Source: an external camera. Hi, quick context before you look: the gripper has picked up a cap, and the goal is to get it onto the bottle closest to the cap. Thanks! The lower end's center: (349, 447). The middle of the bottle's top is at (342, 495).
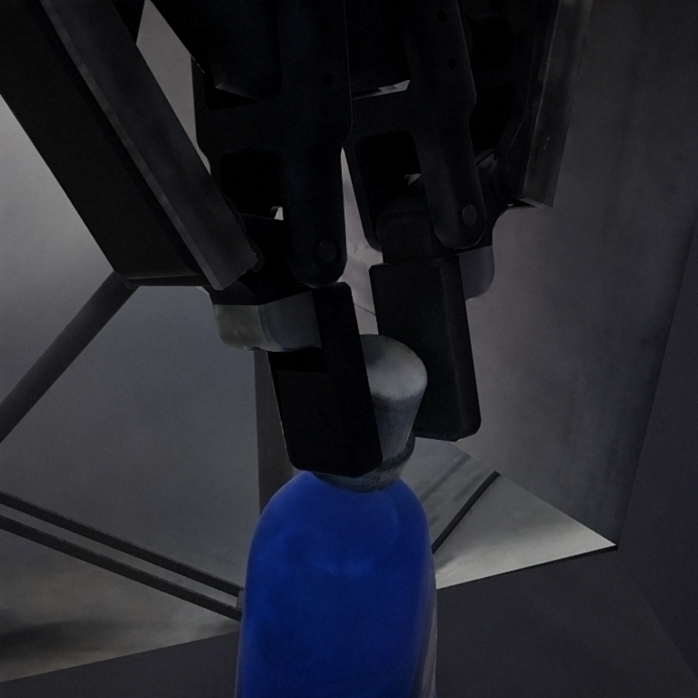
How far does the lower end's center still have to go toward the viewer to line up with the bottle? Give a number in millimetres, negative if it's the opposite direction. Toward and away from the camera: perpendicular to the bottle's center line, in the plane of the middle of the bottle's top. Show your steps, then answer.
Lower end at (349, 447), bottle at (342, 495)
Gap along the axis ≈ 7.6 mm
Pushed straight on, it lands at (348, 473)
Its miss has a component of 22.8 px away from the viewer
Scale that way ≈ 3.32 px/mm
Offset = 22.8 / 3.32 = 6.9 mm
Answer: +6.9
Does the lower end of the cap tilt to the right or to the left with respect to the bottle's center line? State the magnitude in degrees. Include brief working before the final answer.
Lower end at (349, 447)
20 mm back along its center line: (375, 382)
If it were straight, that would be at (351, 376)
The difference has a component of 24.4 px to the right
At about 4.92 px/mm, that's 24.4 / 4.92 = 5.0 mm
Its upper end leans asin(5.0 / 20) = 14° that way, so its lower end points to the left
Answer: 14° left
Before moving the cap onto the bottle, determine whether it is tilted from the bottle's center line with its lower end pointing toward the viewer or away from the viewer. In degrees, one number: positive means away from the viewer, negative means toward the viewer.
+2
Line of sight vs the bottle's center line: 44°
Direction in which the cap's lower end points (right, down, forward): [-0.27, 0.72, 0.64]
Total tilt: 15°
